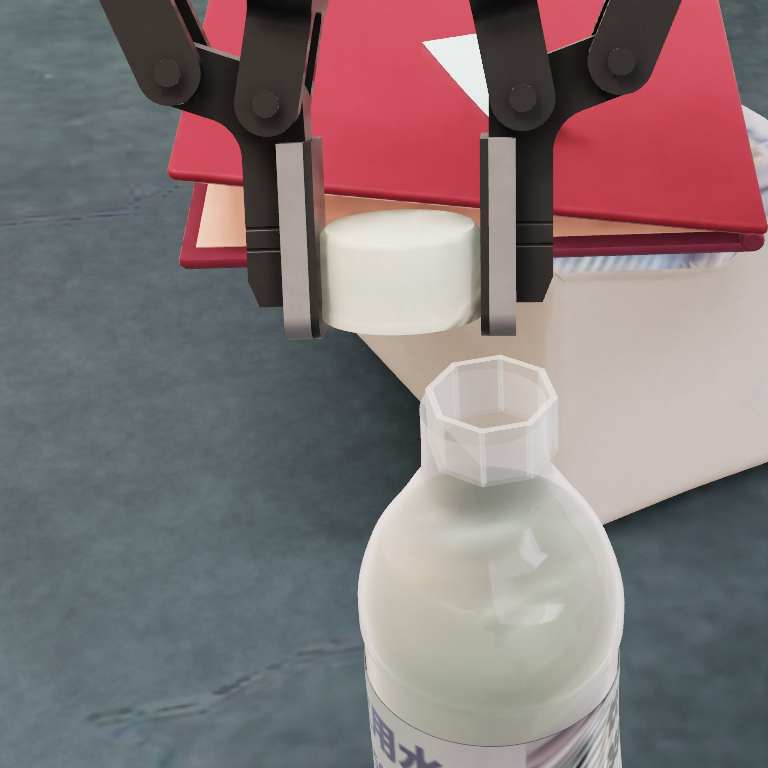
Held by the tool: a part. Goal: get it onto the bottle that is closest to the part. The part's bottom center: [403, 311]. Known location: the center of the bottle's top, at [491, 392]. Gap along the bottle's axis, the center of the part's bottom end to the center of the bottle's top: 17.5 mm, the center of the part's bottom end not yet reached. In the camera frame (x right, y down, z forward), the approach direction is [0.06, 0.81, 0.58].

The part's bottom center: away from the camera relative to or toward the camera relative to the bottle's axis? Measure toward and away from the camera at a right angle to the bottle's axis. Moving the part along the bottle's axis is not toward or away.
Away
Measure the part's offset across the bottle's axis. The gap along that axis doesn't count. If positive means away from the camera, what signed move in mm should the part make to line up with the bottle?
-3.9 mm
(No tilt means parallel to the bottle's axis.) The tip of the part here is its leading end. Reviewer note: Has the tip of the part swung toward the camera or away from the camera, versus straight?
The tip has swung 18° toward the camera.
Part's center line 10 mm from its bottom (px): [401, 261]
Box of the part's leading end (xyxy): [321, 290, 484, 335]
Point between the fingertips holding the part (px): [402, 297]
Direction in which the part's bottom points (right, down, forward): [0.04, 0.95, 0.31]
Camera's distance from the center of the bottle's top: 38.6 cm
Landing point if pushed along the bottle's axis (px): [407, 385]
